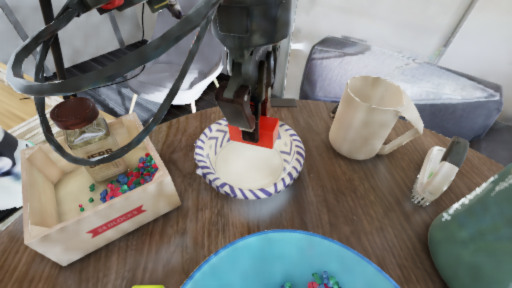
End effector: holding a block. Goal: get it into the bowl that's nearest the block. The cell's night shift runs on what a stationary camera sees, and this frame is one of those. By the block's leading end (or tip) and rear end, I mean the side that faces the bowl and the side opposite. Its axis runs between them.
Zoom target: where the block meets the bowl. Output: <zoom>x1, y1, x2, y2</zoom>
<zoom>130, 78, 340, 288</zoom>
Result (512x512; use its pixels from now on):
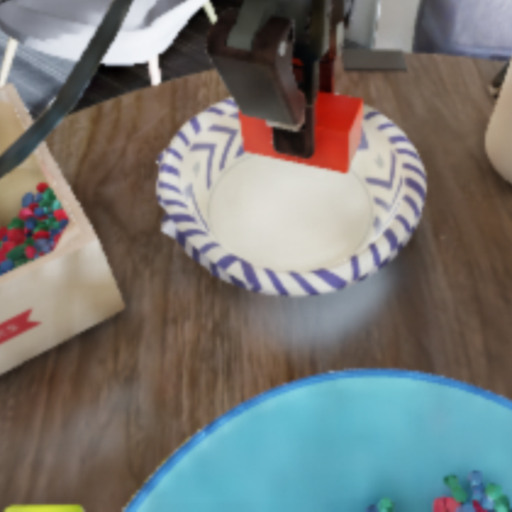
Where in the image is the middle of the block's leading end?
[302, 145]
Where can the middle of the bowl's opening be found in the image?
[294, 170]
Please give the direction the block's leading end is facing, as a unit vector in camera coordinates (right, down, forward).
[0.02, 0.72, 0.70]
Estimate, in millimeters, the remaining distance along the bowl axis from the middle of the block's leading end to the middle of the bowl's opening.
10 mm
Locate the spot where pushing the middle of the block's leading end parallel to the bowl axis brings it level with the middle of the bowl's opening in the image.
[302, 158]
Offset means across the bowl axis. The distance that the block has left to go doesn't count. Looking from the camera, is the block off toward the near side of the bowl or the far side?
Far side
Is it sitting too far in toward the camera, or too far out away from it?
Too far out away from it
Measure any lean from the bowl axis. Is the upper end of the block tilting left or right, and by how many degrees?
Left, 3 degrees
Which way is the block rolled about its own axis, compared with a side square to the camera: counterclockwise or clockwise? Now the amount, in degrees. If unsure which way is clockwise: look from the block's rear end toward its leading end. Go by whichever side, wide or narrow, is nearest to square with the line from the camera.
clockwise, 19°
